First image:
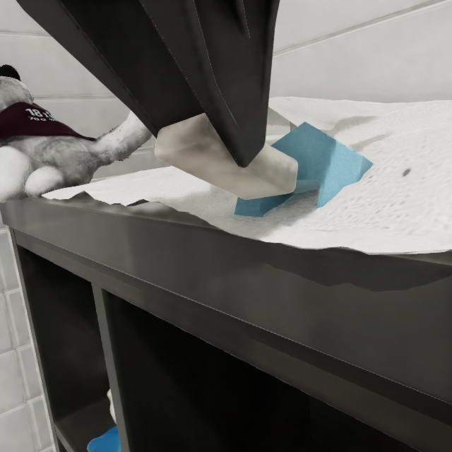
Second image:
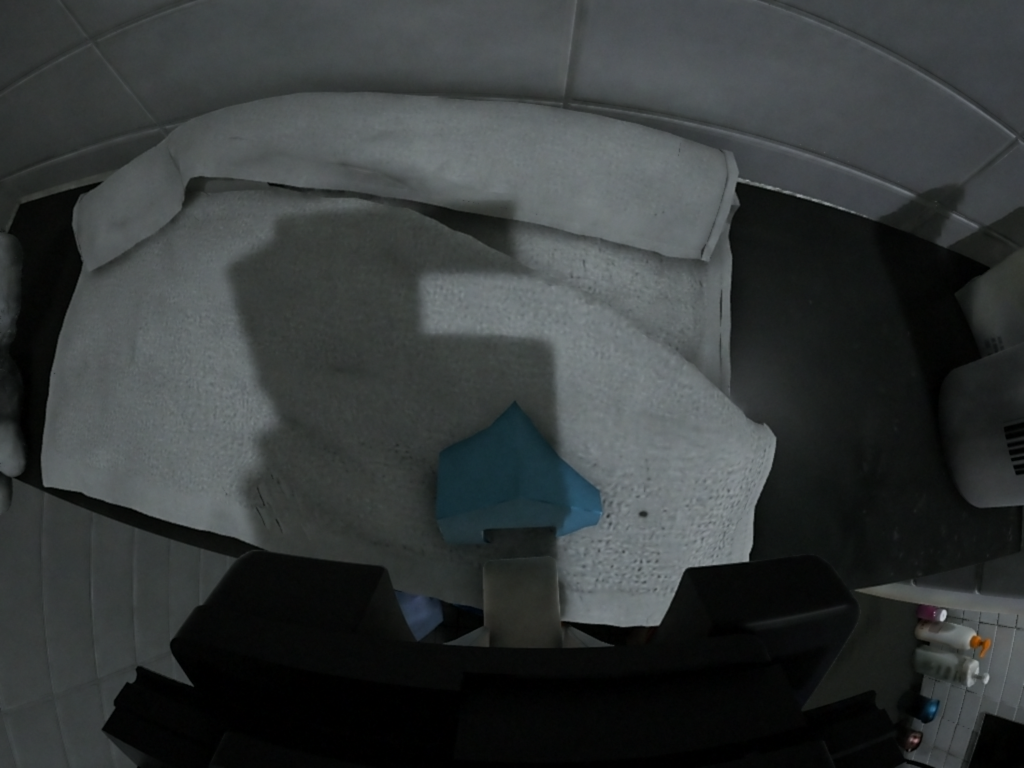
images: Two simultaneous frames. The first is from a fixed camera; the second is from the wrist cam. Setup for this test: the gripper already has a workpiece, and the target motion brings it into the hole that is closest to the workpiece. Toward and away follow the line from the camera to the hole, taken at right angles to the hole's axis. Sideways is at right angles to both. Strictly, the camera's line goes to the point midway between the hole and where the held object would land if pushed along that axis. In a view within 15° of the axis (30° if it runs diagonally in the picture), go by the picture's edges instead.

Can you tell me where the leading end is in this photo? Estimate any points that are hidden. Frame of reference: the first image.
(272, 181)
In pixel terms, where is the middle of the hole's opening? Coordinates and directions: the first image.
(288, 198)
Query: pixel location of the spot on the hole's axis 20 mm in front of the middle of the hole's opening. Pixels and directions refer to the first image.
(257, 183)
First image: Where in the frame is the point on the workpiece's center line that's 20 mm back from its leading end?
(238, 164)
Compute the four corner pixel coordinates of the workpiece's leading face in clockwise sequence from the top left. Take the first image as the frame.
(250, 171), (300, 161), (297, 193), (246, 200)
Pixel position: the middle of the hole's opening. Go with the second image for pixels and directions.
(519, 535)
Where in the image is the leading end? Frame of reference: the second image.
(520, 561)
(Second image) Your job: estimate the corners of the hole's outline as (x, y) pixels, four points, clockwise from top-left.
(480, 528), (558, 525), (555, 540), (483, 543)
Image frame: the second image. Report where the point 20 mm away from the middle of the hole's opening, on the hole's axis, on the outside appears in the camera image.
(521, 586)
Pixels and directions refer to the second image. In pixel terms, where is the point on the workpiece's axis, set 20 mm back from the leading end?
(522, 615)
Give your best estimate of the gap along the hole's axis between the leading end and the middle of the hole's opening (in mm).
11.6
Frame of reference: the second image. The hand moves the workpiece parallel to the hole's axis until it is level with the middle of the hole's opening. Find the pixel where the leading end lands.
(519, 532)
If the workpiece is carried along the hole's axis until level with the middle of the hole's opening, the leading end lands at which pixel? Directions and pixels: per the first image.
(290, 190)
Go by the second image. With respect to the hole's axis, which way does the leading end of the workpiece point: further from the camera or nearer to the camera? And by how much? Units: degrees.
0.3 degrees nearer
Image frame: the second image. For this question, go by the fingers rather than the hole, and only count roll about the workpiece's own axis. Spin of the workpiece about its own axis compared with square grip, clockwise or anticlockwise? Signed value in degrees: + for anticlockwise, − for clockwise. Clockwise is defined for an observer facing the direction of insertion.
6.7
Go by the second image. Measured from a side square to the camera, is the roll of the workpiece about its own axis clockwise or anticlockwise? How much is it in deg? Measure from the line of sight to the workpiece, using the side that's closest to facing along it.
6.1 degrees anticlockwise
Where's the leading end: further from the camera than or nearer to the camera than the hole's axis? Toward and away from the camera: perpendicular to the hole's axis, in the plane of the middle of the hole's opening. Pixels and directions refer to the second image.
nearer
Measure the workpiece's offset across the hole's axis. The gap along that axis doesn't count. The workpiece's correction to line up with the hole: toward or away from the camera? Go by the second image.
Away
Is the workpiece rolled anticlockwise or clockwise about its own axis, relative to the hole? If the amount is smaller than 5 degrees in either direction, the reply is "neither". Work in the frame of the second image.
anticlockwise
